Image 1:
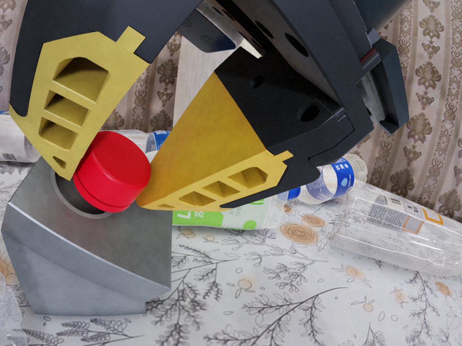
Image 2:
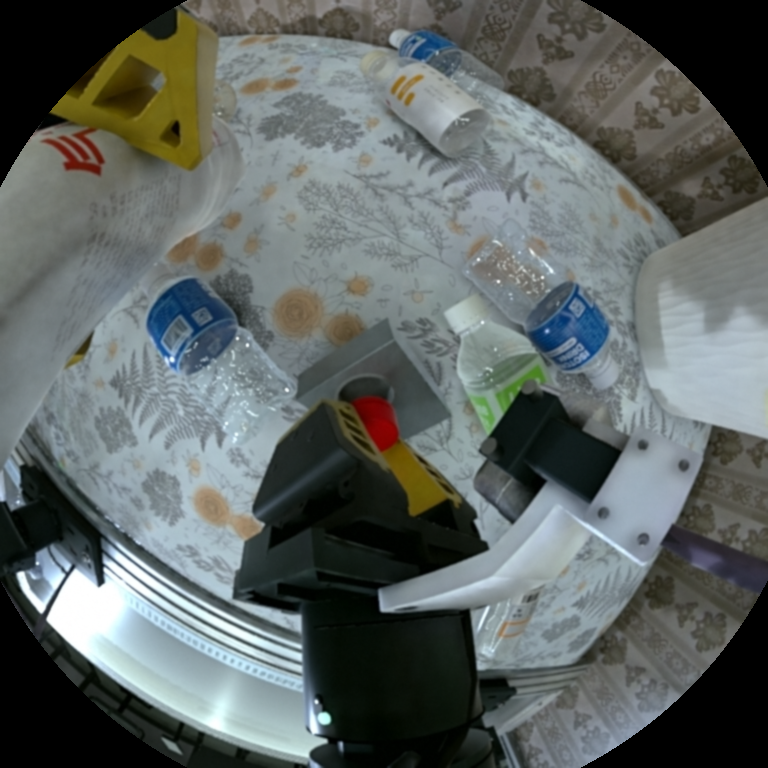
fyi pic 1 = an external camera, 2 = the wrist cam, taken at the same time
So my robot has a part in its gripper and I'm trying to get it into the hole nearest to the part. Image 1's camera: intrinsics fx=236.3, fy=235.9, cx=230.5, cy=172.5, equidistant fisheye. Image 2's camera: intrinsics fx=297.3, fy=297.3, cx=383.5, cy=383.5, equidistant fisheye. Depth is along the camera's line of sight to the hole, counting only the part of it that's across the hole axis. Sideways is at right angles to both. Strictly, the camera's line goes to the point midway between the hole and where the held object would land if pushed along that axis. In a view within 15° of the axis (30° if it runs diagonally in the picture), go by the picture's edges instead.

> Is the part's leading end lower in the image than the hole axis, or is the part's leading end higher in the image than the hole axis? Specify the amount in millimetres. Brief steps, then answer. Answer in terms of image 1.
Leading end at (103, 182), hole at (87, 182)
Gap along the axis ≈ 8.5 mm
Pushed straight in, it lands at (94, 193)
Its miss has a component of 13.0 px down in the image
Scale that way ≈ 2.21 px/mm
Offset = 13.0 / 2.21 = 5.9 mm
Final answer: Lower, 5.9 mm

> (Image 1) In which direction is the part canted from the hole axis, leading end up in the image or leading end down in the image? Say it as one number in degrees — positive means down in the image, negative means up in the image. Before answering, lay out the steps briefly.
Leading end at (103, 182)
10 mm back along its center line: (114, 167)
If it were straight, that would be at (115, 168)
The difference has a component of 1.5 px up in the image
At about 2.46 px/mm, that's 1.5 / 2.46 = 0.6 mm
Its back end leans asin(0.6 / 10) = 3° that way, so its leading end points down in the image
Final answer: 3
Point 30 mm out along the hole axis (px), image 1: (123, 138)
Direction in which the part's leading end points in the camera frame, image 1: [-0.72, 0.62, 0.31]
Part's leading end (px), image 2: (368, 416)
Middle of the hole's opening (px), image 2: (366, 398)
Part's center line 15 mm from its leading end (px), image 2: (371, 436)
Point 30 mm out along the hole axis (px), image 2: (372, 440)
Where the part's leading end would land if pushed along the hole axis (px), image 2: (366, 405)

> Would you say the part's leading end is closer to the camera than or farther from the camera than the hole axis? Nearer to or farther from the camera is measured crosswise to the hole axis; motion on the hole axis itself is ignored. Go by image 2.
Farther
